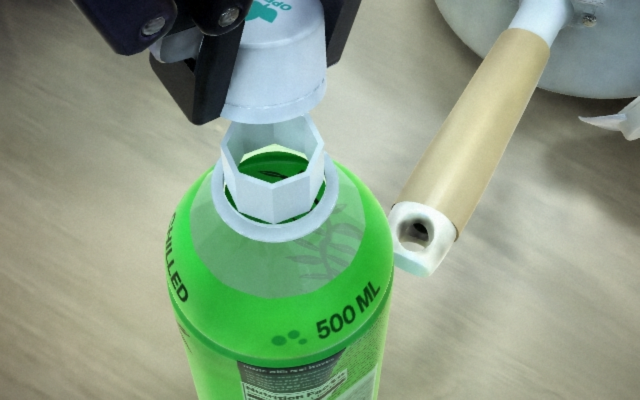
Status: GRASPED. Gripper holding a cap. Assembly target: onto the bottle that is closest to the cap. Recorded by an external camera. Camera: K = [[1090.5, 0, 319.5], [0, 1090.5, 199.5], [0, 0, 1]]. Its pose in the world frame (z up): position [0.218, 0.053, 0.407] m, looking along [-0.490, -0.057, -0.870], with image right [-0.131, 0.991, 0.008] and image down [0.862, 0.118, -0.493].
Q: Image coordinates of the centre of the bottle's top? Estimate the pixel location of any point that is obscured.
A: (272, 143)
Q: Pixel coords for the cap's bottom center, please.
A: (263, 87)
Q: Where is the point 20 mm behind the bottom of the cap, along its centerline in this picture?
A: (257, 12)
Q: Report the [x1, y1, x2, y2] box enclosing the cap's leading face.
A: [199, 53, 326, 125]
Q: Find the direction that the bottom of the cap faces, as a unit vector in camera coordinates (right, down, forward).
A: [0.03, 0.77, 0.64]
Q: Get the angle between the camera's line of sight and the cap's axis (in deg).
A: 56.2°
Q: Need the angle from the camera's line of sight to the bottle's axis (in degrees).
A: 32.6°
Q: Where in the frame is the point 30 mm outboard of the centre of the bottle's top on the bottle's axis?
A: (268, 68)
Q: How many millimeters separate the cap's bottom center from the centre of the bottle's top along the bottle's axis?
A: 10 mm
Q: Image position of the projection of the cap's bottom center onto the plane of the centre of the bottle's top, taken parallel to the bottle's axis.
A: (264, 111)
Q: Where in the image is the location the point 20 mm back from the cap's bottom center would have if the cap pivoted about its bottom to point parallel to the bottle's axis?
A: (259, 34)
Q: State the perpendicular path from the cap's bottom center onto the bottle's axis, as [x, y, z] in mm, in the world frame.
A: [9.0, 3.4, 0.0]
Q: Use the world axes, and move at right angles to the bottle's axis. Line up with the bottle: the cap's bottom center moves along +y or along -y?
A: +y
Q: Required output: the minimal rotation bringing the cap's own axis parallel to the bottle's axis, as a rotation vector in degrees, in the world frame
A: [-5, 20, 0]
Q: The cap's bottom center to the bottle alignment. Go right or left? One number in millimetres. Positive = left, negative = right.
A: -1
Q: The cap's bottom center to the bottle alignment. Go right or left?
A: right
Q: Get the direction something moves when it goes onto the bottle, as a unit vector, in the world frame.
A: [0.00, 0.00, -1.00]
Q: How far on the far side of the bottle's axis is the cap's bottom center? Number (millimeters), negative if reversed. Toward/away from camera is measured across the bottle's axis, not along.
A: 10
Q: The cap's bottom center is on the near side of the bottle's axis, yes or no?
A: no
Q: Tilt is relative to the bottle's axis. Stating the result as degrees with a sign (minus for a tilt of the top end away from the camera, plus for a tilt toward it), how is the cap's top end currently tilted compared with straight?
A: -20.7°
